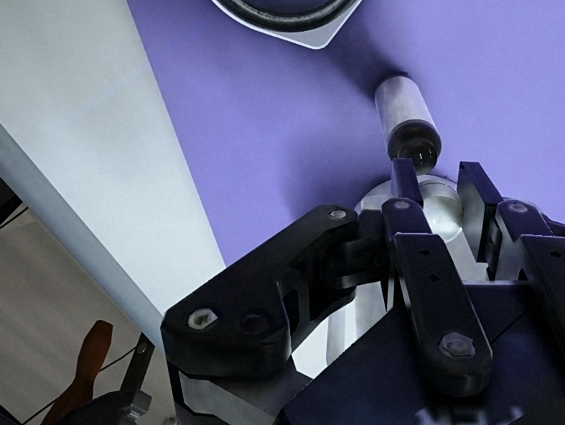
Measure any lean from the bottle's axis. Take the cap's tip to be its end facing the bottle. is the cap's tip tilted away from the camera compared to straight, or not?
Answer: yes
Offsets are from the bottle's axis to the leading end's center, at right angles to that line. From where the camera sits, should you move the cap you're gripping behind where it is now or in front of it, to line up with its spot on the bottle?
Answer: In front
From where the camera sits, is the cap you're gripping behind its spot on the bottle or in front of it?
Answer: Behind
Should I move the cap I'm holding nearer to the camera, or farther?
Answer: I should move it nearer.
